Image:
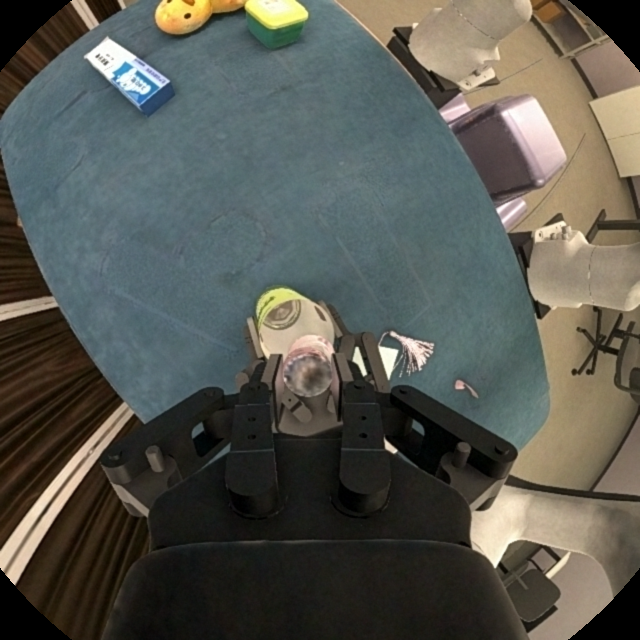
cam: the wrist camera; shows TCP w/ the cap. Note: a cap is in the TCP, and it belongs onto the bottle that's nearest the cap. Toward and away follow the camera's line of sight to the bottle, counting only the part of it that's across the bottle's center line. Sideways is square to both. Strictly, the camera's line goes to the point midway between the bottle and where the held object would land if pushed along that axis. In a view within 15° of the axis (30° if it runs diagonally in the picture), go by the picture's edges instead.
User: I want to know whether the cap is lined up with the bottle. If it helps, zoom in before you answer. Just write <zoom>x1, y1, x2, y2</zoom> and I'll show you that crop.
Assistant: <zoom>260, 310, 360, 410</zoom>
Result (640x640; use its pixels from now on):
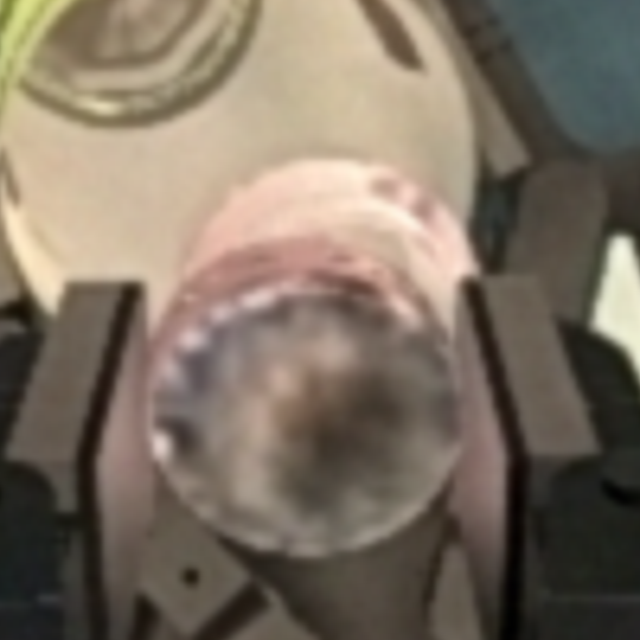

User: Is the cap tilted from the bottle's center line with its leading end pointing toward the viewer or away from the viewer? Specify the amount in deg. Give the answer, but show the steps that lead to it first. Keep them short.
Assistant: Leading end at [301, 381]
10 mm back along its center line: [300, 431]
If it were straight, that would be at [318, 420]
The difference has a component of 3.1 px away from the viewer
At about 10.76 px/mm, that's 3.1 / 10.76 = 0.3 mm
Its back end leans asin(0.3 / 10) = 2° that way, so its leading end points toward the viewer
Final answer: Toward, 2 degrees
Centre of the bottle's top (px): [346, 332]
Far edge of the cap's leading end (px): [363, 505]
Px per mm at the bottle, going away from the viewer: 9.5
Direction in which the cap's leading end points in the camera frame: [-0.04, -0.27, 0.96]
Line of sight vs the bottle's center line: 21 degrees
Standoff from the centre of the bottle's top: 12.7 mm
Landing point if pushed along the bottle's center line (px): [282, 337]
